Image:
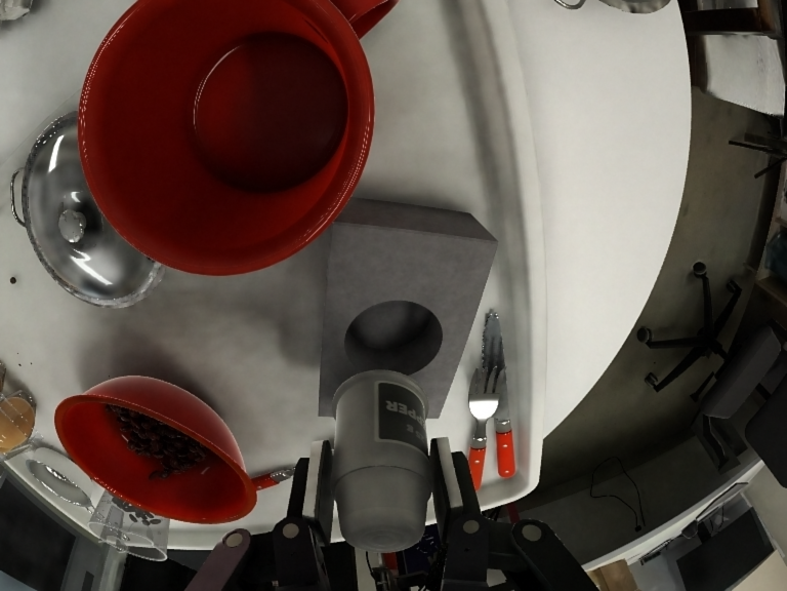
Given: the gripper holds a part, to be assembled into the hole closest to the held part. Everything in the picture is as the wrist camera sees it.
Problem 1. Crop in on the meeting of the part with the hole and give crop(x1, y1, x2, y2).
crop(200, 251, 540, 591)
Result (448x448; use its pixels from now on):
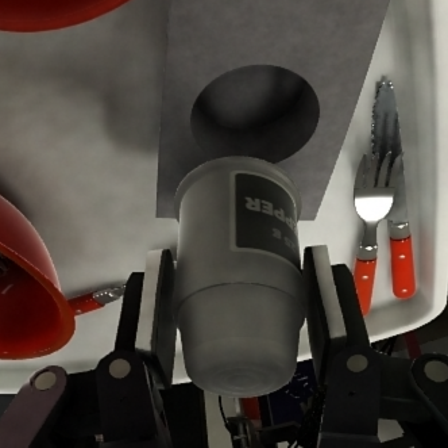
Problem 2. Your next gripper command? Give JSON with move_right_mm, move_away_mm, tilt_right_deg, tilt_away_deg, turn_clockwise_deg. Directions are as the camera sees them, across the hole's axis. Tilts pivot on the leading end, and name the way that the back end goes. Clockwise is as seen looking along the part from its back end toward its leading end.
{"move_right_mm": 11.5, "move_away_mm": -22.3, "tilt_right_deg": 4, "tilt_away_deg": 7, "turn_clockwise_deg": 0}
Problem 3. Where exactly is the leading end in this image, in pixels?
[237, 205]
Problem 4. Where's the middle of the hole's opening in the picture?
[255, 120]
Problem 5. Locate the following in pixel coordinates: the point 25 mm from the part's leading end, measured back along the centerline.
[238, 256]
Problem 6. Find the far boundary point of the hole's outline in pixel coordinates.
[262, 166]
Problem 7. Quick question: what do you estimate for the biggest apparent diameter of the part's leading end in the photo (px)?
126
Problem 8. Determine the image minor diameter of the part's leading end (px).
93
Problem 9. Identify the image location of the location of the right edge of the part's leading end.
[301, 198]
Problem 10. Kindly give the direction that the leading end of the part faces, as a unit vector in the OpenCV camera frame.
[-0.04, -0.41, 0.91]
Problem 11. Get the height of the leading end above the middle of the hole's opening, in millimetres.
19.9
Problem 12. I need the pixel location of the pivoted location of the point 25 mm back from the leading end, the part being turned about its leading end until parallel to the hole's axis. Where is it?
[245, 261]
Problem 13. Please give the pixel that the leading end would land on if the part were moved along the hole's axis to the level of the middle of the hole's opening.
[232, 168]
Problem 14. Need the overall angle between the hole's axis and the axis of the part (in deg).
9
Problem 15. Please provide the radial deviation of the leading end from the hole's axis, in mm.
25.1
